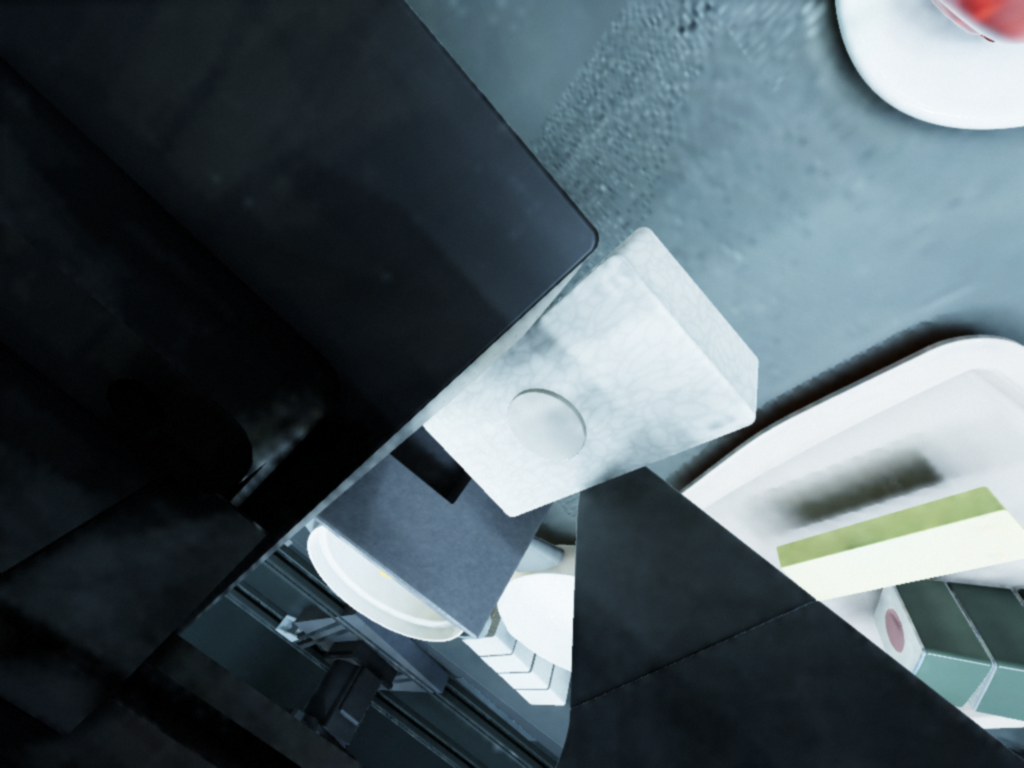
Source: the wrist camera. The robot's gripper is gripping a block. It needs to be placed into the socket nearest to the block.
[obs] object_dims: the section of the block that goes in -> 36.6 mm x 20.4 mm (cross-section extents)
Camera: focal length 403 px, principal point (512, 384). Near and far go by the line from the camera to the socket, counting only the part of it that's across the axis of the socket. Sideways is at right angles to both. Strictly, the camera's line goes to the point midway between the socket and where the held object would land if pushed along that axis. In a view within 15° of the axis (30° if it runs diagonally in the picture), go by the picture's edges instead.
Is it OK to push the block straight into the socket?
No. Swing the block's back end 3° toward the bottom of the picture and 15° nearer to the camera, pivoting on its leading end. Turn it 6° anticlockwise, as seen from its back end. Shift the block 9.1 mm toward the top of the picture and 3.2 mm nearer to the camera. Then push it straight in.

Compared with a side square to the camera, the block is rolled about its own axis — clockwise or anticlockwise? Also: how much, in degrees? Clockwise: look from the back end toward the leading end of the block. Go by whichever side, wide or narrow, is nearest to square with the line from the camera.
Anticlockwise, 15°

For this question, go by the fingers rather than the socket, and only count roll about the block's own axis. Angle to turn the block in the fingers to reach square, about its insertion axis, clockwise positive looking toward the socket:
-5°

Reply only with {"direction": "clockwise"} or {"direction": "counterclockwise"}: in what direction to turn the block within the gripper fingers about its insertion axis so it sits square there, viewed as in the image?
{"direction": "counterclockwise"}

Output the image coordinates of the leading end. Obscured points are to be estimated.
(484, 449)

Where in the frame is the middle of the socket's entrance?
(430, 448)

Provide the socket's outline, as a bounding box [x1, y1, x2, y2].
[369, 393, 486, 504]

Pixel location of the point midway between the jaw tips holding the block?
(558, 406)

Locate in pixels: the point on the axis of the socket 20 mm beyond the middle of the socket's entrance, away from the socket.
(446, 436)

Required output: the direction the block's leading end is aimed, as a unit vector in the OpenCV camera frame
[-0.58, 0.45, 0.68]

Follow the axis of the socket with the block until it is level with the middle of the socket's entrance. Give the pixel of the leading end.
(450, 465)

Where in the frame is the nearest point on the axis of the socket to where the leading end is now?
(460, 427)
